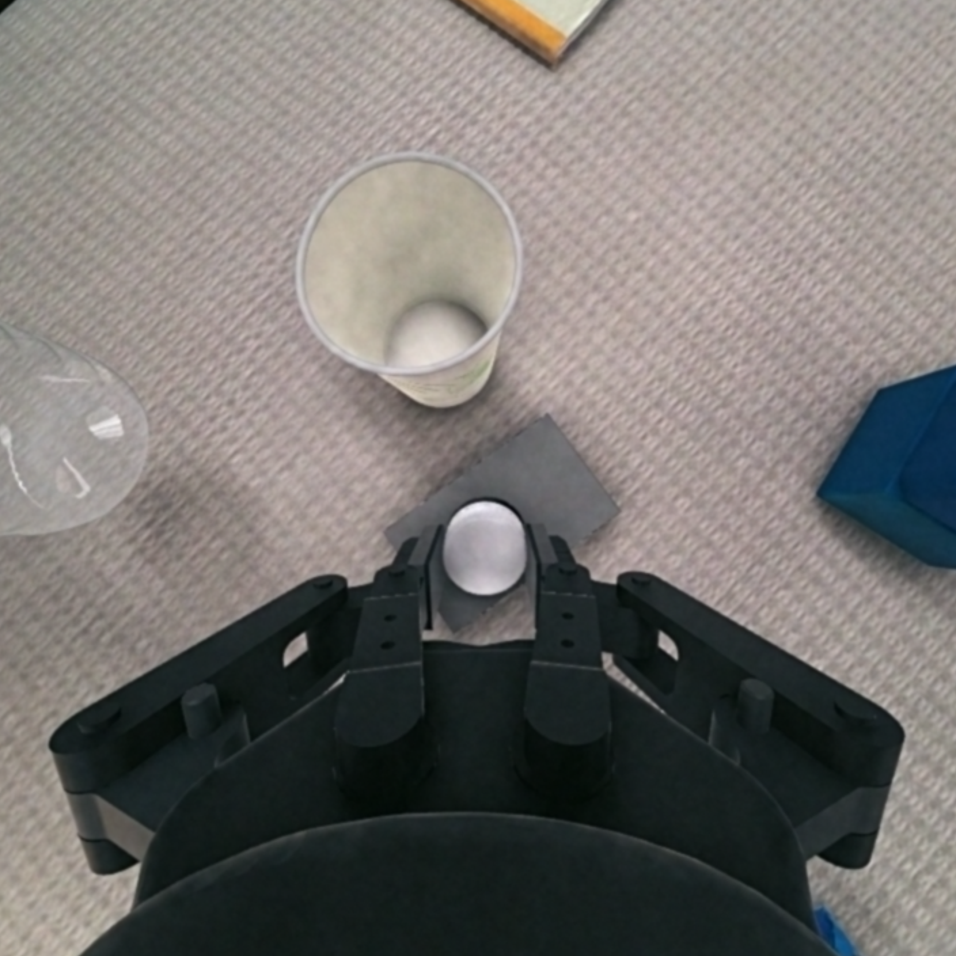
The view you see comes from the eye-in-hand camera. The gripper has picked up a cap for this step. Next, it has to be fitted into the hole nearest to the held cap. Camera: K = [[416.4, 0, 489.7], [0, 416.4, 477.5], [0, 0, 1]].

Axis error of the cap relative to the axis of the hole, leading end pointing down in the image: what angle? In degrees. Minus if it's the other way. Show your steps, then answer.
Leading end at (485, 539)
10 mm back along its center line: (485, 548)
If it were straight, that would be at (484, 541)
The difference has a component of 7.7 px down in the image
At about 2.64 px/mm, that's 7.7 / 2.64 = 2.9 mm
Its back end leans asin(2.9 / 10) = 17° that way, so its leading end points up in the image
=> -17
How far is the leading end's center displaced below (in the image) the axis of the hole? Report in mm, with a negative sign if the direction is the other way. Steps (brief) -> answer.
Leading end at (485, 539), hole at (486, 537)
Gap along the axis ≈ 8.8 mm
Pushed straight in, it lands at (485, 538)
Its miss has a component of 1.0 px down in the image
Scale that way ≈ 2.36 px/mm
Offset = 1.0 / 2.36 = 0.4 mm
=> 0.4
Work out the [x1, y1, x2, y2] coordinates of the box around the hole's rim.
[445, 496, 526, 578]
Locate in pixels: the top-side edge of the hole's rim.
(486, 496)
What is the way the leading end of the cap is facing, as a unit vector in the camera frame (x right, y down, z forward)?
[0.01, -0.21, 0.98]
